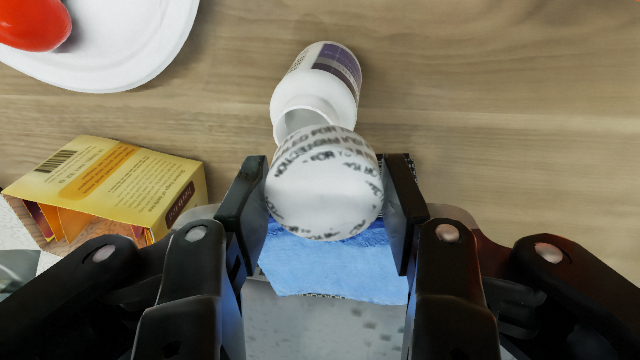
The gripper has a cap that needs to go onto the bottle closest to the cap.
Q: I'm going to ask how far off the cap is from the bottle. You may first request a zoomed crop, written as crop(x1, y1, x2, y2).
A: crop(250, 0, 510, 260)
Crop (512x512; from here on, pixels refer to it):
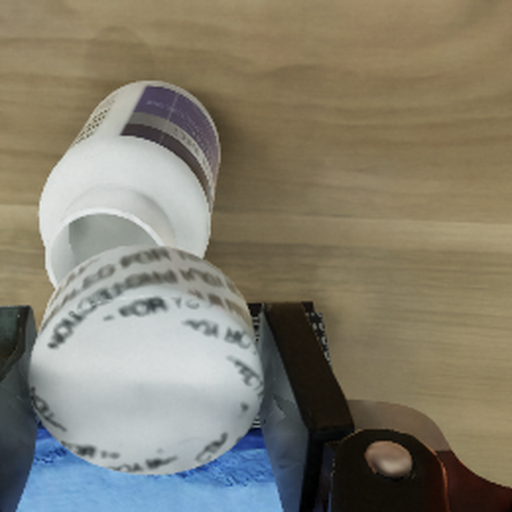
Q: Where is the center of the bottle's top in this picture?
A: [107, 268]
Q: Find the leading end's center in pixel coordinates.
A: [148, 335]
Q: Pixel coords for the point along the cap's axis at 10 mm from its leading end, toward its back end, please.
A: [148, 368]
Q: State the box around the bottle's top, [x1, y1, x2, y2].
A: [44, 207, 171, 321]
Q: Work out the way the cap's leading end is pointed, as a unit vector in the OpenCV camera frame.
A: [0.02, -0.60, 0.80]
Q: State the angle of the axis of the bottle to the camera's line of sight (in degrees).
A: 32
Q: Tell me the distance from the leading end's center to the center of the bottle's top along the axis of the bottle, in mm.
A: 35.4
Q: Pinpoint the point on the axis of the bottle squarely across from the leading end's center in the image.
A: [71, 358]
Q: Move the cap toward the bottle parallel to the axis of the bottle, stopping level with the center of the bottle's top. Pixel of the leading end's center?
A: [171, 244]
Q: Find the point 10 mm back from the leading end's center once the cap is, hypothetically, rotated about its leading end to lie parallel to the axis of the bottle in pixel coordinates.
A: [140, 369]
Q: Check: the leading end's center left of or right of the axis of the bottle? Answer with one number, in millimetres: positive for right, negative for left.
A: 12.5
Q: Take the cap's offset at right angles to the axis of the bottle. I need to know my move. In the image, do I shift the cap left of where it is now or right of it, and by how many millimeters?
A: Left of it, 12.5 mm
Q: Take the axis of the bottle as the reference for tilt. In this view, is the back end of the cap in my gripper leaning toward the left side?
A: No
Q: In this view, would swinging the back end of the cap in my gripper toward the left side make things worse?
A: No
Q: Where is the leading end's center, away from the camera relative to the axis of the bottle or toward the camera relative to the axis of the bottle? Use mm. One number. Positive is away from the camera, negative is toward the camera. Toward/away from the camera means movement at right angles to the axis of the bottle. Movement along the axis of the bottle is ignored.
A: -11.4
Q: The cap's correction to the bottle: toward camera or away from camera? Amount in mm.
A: Away from camera, 11.4 mm.
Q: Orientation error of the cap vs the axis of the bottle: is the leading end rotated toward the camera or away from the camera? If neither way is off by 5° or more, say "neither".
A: neither
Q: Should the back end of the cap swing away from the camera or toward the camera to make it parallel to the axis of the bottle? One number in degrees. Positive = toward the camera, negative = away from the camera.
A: -3
